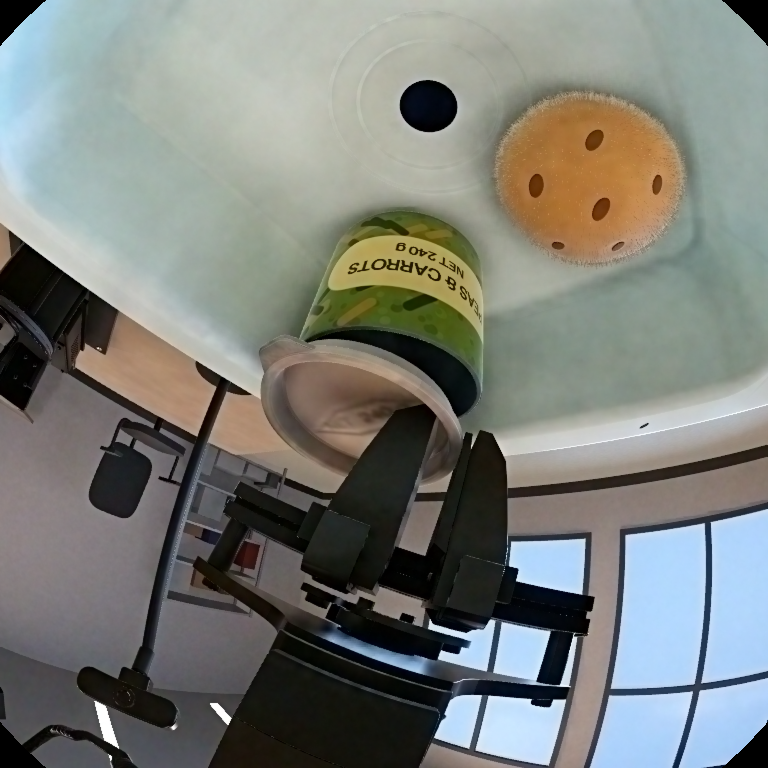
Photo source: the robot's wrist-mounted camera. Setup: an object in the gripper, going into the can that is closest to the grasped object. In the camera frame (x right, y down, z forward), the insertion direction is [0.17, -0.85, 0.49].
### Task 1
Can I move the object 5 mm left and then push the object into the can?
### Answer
No. That move goes the wrong way. Swing the object's back end 7.2° right and 11.3° farther from the camera, pivoting on its leading end. Move the object 5 mm right. Then push it straight in.
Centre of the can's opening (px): x=384, y=388
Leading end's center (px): x=364, y=411
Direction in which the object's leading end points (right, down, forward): [0.26, -0.71, 0.65]
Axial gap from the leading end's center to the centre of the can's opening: 10 mm
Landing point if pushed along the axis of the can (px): x=369, y=385
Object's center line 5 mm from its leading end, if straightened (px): x=360, y=425
